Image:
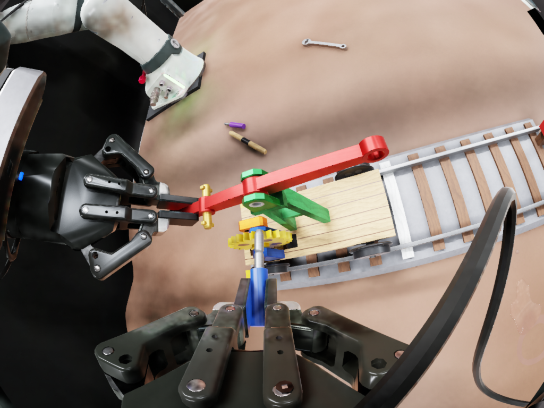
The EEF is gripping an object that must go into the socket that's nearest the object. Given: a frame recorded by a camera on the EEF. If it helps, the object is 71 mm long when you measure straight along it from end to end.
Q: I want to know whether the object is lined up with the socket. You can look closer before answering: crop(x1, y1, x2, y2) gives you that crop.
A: crop(200, 180, 310, 290)
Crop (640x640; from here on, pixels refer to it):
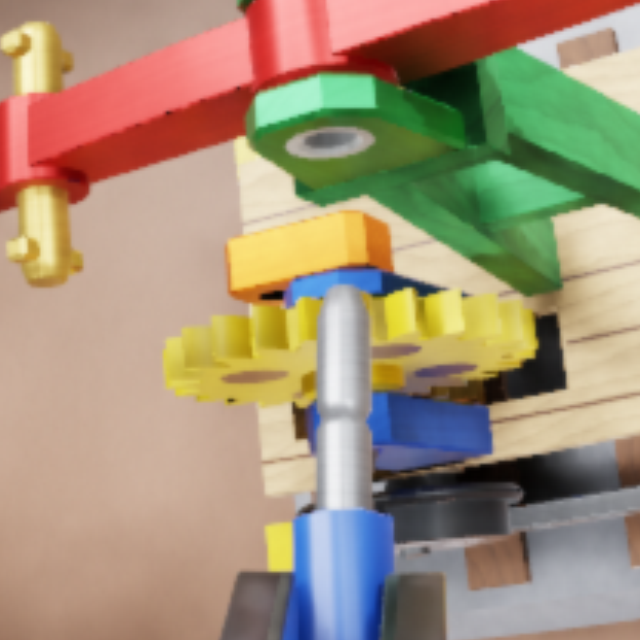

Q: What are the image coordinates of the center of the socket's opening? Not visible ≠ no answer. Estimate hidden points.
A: (329, 142)

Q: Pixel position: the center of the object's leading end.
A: (343, 292)

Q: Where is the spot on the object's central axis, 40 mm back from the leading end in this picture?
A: (344, 590)

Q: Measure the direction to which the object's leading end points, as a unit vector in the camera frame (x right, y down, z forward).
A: [-0.02, -0.84, 0.54]

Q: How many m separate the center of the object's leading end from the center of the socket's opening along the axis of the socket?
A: 0.0202 m

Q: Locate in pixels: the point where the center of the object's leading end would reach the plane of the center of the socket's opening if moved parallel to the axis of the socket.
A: (329, 146)

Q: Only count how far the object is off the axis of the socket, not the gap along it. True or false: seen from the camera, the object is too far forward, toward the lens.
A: False

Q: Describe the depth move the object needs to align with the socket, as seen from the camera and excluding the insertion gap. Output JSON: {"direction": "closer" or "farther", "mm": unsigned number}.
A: {"direction": "closer", "mm": 1.9}

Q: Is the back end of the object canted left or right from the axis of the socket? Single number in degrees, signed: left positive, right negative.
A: 5

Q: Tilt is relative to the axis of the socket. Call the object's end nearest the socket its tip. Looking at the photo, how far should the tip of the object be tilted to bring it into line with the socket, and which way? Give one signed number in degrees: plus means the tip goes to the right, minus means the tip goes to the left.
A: -5°

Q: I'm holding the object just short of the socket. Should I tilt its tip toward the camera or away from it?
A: Toward the camera.

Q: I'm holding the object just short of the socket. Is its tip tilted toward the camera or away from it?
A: Away from the camera.
